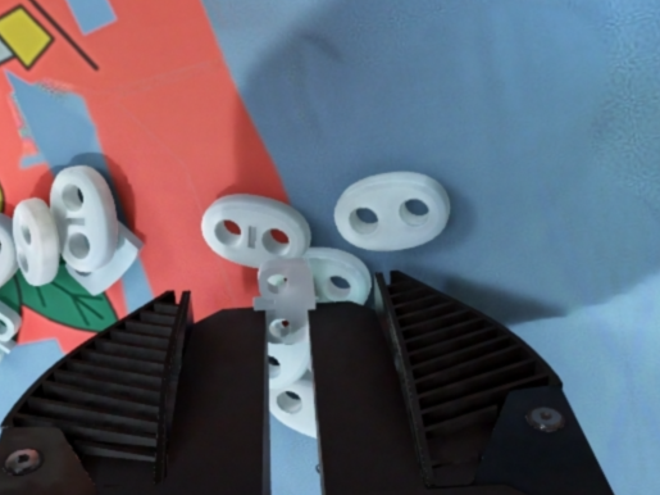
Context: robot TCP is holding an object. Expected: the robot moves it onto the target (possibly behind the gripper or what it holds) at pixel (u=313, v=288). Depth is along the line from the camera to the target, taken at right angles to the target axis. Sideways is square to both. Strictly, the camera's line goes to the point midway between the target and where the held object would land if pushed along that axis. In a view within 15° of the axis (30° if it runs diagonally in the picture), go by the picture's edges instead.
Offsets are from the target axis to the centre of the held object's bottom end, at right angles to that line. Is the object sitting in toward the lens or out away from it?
out
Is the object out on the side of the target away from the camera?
Yes
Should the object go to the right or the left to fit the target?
It should go to the right.
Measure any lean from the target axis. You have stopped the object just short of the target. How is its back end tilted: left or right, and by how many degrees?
Right, 17°
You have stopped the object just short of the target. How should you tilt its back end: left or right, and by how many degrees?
Left, 17°
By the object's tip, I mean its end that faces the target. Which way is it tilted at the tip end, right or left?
left
